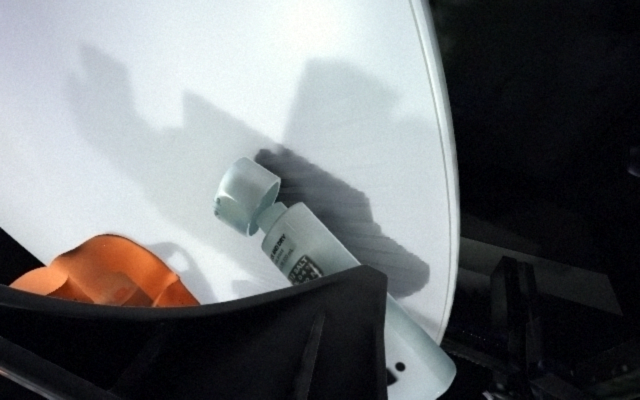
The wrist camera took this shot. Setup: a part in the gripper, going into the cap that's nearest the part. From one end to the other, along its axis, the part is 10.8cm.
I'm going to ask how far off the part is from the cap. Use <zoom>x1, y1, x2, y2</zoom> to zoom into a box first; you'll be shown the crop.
<zoom>240, 160, 390, 310</zoom>
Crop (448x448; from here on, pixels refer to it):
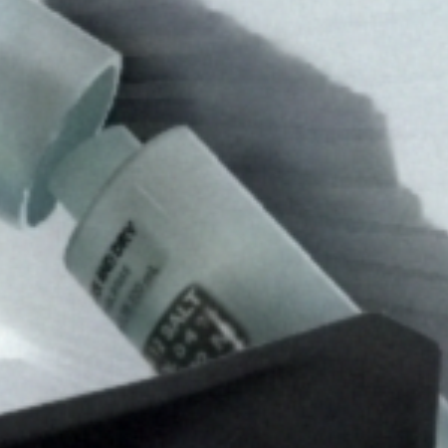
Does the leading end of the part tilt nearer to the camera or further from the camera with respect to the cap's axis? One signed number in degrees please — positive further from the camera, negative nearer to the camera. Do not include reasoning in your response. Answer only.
12.7
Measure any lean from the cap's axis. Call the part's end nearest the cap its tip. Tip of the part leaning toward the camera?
No
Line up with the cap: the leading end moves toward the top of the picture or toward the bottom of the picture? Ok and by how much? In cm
0.04 cm down
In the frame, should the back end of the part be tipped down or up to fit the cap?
up
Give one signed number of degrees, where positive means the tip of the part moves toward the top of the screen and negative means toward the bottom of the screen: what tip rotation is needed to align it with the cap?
-14.3
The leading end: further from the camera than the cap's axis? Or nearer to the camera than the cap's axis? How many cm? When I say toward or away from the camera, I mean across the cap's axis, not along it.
Can't tell exactly from this view: probably between 0.20 cm nearer and 1.00 cm further. A closer look or another angle would help.
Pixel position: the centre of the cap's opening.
(69, 149)
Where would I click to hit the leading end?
(89, 159)
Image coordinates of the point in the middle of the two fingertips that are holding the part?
(335, 392)
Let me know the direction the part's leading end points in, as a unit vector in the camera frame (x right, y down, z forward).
[-0.67, -0.68, 0.30]
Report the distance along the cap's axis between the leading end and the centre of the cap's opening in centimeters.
0.41 cm
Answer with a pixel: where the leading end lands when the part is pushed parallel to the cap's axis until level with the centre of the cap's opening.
(70, 148)
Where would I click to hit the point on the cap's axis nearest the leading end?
(87, 161)
